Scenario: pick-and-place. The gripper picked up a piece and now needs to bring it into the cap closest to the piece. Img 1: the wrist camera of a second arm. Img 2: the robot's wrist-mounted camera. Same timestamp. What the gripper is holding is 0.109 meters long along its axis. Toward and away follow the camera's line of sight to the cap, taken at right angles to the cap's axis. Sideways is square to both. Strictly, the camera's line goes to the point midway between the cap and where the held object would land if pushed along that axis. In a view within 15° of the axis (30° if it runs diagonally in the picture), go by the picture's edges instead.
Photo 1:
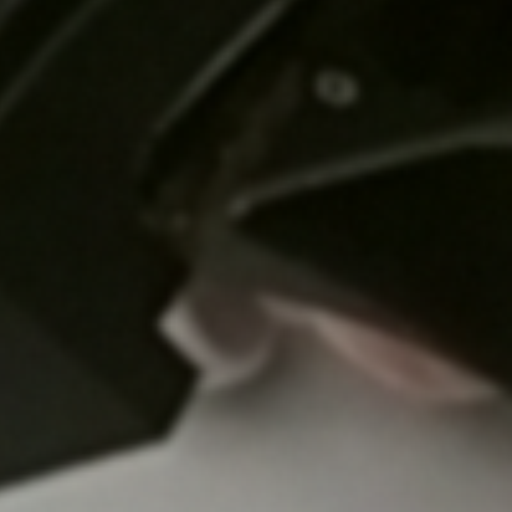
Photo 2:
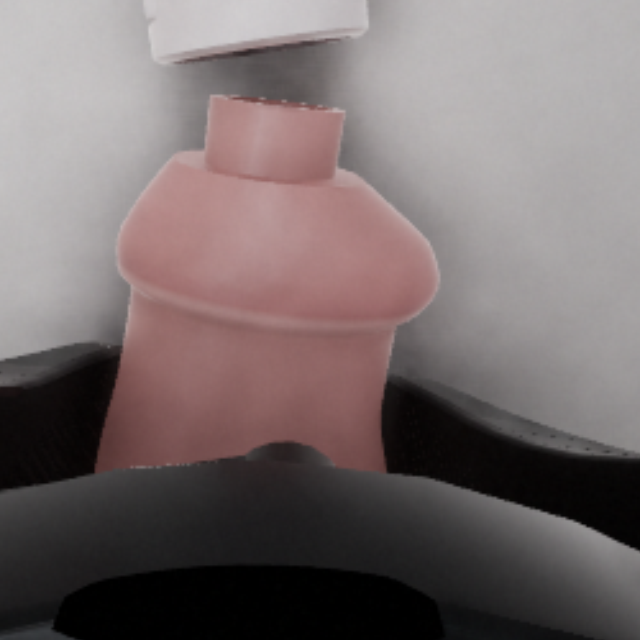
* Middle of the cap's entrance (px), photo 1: (226, 255)
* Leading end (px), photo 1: (296, 237)
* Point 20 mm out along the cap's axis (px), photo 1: (404, 209)
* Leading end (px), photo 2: (277, 102)
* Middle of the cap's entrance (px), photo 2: (259, 50)
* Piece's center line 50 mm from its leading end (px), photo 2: (236, 412)
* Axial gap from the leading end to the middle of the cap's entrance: 7.2 mm
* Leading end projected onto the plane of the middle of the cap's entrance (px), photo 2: (271, 49)
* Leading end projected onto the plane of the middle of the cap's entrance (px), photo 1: (234, 254)
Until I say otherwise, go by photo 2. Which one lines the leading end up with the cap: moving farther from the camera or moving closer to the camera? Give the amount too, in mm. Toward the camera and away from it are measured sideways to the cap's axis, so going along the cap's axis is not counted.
Closer, 1.5 mm
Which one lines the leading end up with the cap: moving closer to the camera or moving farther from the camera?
Closer
